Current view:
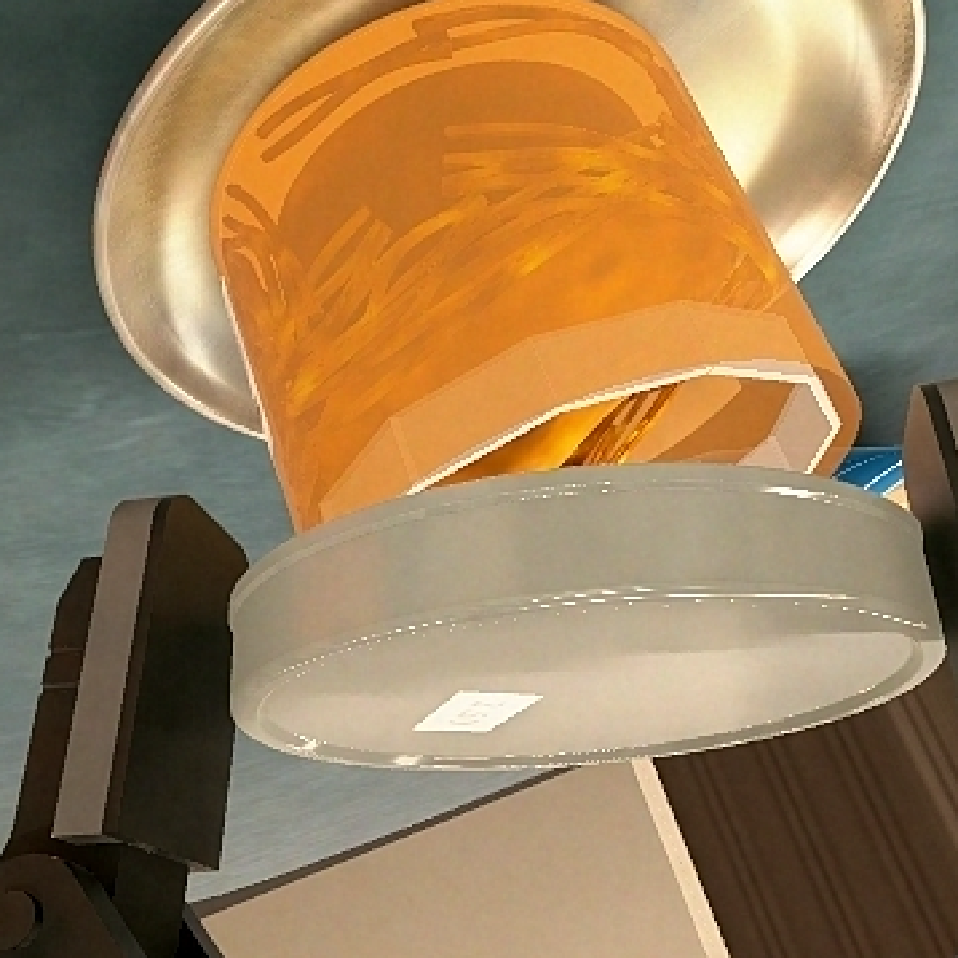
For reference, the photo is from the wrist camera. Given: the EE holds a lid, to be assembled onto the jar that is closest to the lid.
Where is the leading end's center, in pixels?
(581, 603)

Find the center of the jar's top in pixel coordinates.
(596, 526)

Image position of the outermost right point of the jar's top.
(842, 429)

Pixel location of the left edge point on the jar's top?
(351, 623)

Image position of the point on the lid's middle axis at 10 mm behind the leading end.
(588, 681)

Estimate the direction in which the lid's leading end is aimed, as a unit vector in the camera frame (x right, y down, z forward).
[-0.08, -0.91, 0.40]

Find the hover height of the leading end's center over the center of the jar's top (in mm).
16.3 mm

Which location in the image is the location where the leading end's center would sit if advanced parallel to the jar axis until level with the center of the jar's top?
(538, 493)

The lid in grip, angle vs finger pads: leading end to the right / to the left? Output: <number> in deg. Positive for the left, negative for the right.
0

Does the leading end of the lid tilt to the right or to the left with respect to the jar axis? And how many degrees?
Right, 15°

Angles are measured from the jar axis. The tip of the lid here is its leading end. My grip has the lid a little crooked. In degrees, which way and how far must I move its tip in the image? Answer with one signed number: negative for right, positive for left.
15°

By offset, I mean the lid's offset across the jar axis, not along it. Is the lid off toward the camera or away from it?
toward

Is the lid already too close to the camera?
Yes
